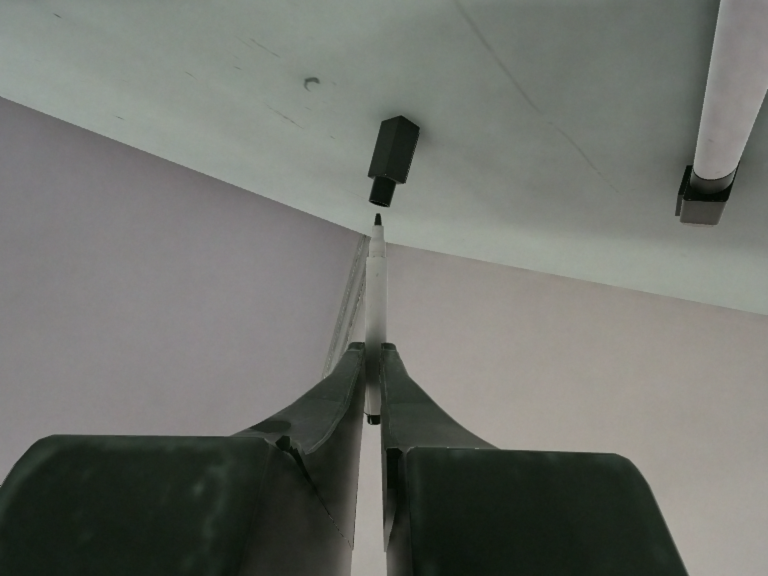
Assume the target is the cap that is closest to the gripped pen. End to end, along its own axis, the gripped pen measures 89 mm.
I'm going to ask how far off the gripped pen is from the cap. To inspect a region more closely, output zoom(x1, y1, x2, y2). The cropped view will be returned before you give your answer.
zoom(320, 180, 420, 280)
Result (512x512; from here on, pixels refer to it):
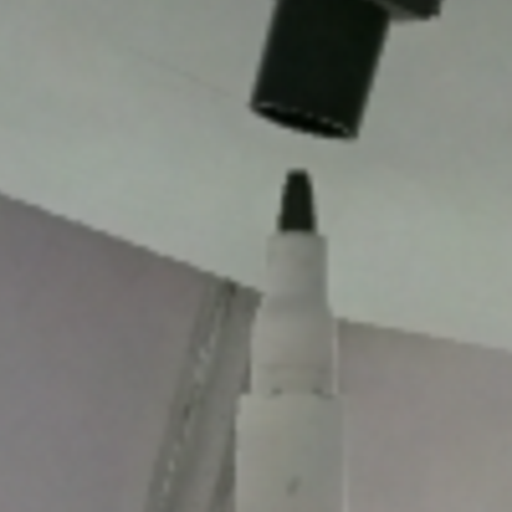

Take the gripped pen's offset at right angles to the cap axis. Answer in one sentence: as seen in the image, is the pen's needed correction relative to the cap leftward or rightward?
Its needed correction is leftward.

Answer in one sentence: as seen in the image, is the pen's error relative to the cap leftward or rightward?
Its error is rightward.

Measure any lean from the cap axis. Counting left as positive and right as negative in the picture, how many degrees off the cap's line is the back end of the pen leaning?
-14.1°

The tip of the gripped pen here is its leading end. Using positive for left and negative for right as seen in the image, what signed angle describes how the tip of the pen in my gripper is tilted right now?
14.1°
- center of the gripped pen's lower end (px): (298, 170)
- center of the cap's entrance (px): (302, 122)
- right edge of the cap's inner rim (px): (347, 135)
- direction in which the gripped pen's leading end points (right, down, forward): [0.02, -1.00, -0.06]
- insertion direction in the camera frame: [0.26, -0.96, -0.04]
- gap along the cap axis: 3.4 mm
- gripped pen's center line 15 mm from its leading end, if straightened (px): (250, 349)
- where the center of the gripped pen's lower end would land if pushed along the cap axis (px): (308, 130)
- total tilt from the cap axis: 14.1 degrees
